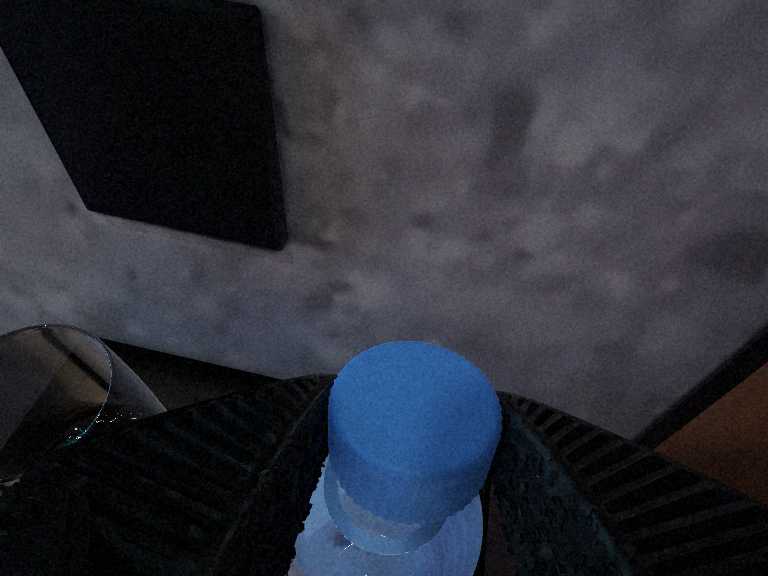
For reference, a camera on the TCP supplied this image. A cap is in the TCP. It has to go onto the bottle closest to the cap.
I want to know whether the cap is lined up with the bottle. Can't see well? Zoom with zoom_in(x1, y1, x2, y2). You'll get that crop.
zoom_in(270, 256, 590, 576)
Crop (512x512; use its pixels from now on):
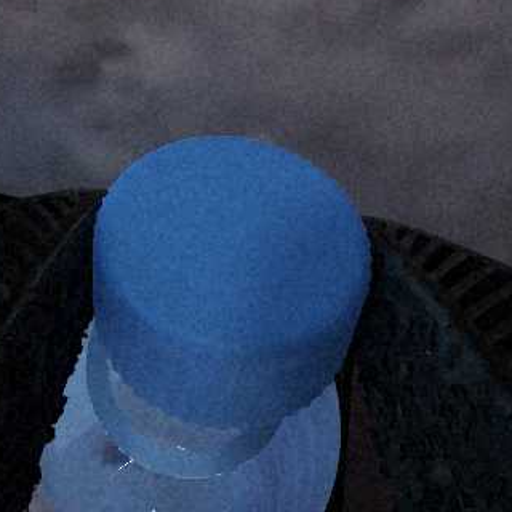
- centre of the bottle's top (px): [195, 338]
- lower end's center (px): [221, 304]
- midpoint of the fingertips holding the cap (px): [222, 241]
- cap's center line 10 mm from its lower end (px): [230, 250]
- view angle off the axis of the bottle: 19°
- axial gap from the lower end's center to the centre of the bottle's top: 22.6 mm
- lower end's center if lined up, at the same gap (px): [208, 274]
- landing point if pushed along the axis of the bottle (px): [205, 364]
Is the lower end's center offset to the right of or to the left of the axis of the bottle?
right
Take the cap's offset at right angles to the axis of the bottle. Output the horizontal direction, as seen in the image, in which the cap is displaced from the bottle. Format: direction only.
right
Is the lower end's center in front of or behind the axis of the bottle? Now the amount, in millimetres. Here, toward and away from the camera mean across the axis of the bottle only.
in front, 3.1 mm
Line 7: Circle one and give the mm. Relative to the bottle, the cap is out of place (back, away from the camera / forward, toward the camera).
Forward, toward the camera, 3.1 mm
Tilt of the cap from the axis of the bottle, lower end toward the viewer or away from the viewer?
toward
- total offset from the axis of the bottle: 3.9 mm
